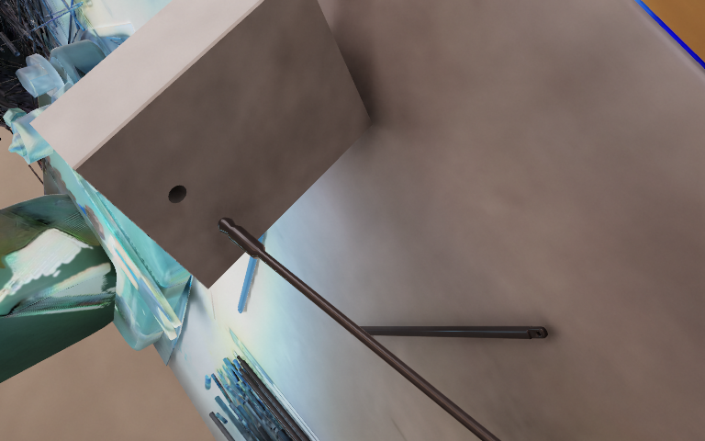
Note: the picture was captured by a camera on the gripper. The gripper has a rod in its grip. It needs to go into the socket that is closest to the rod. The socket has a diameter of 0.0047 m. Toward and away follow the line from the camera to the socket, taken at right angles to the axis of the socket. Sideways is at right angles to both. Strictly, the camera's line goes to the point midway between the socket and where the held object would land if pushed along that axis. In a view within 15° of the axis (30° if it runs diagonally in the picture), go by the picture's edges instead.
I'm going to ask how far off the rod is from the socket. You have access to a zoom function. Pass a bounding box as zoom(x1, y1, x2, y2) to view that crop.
zoom(130, 90, 350, 310)
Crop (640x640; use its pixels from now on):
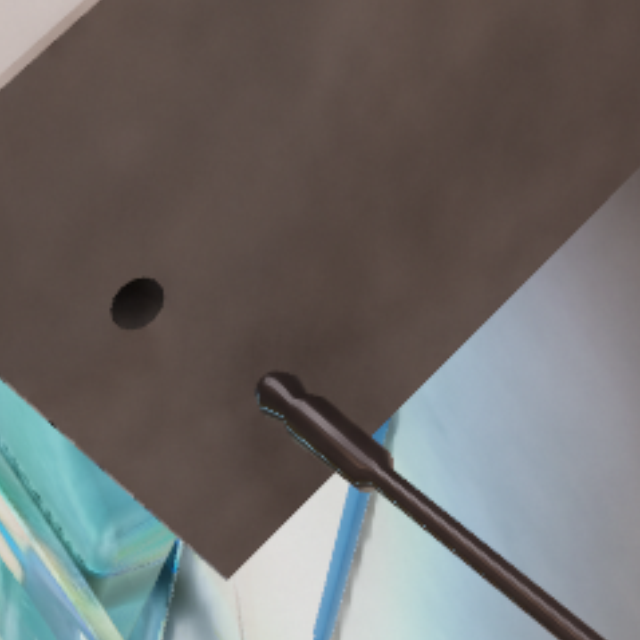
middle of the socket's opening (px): (137, 303)
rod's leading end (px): (267, 385)
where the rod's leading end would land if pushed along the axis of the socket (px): (183, 311)
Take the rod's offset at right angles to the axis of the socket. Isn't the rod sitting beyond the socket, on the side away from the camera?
Yes
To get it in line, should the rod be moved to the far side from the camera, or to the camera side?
To the camera side, 4 mm.
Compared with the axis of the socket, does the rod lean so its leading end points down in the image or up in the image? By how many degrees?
1.6° down
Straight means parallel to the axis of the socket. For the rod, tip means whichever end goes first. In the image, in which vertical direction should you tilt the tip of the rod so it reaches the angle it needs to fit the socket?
Up
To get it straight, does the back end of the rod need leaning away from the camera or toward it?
Toward the camera
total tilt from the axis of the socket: 2.6°
